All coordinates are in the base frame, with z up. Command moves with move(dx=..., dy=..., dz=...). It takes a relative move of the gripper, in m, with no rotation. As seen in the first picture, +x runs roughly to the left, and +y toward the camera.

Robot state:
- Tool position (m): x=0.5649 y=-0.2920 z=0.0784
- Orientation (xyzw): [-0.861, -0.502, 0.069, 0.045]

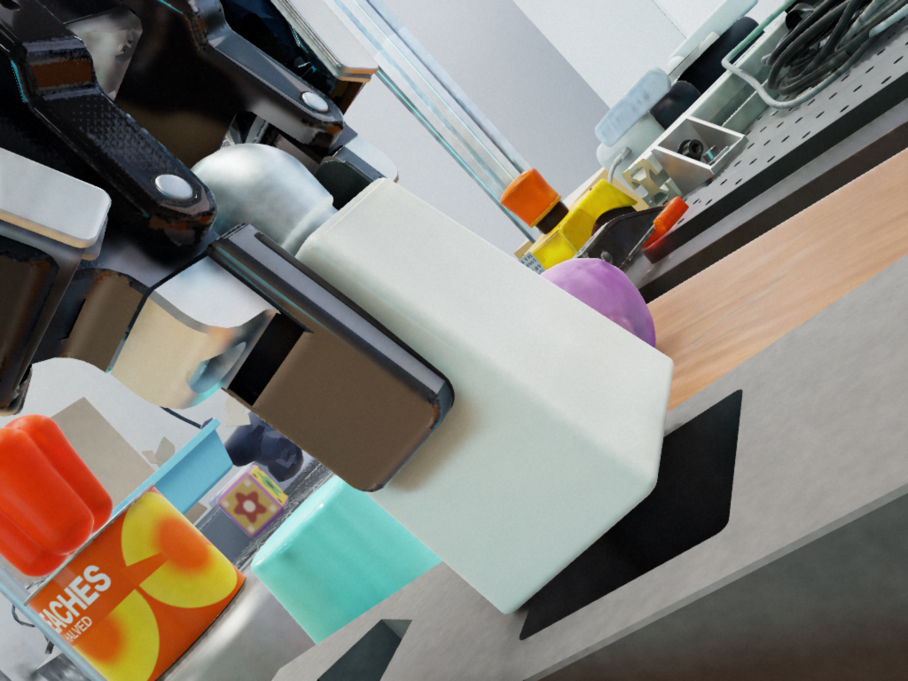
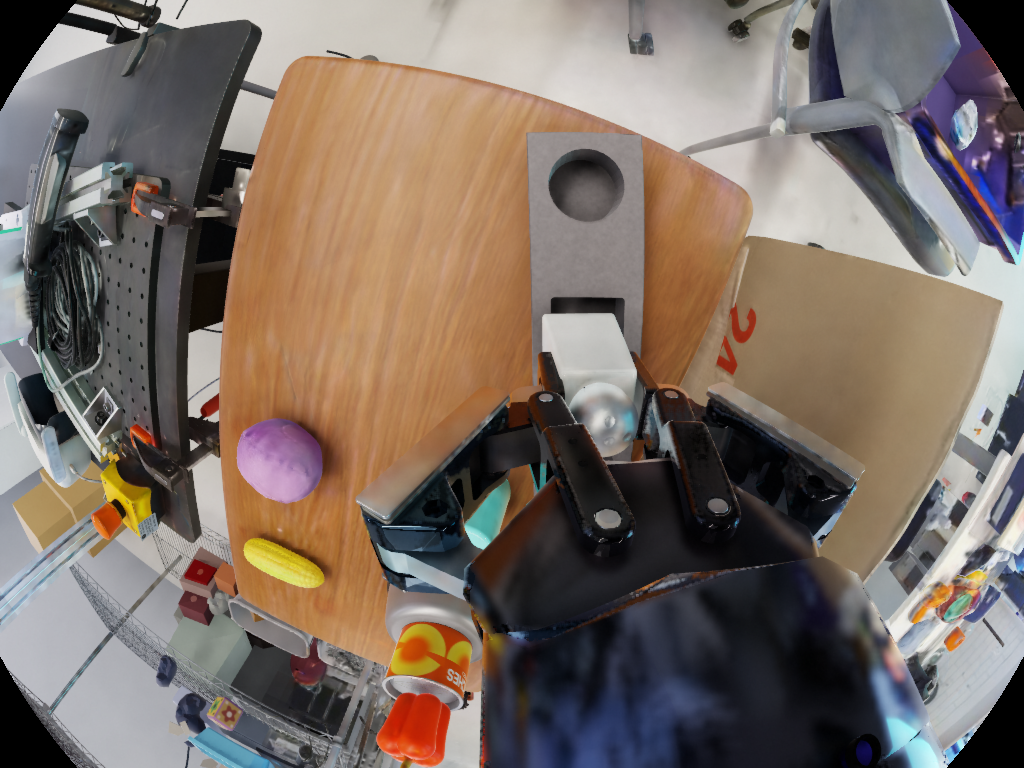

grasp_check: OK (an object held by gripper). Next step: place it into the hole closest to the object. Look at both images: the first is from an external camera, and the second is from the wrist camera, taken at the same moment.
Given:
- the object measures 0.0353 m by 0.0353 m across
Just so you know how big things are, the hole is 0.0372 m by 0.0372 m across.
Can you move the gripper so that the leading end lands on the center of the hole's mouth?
move(dx=-0.0022, dy=0.0074, dz=-0.0043)
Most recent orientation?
[-0.861, -0.502, 0.069, 0.045]
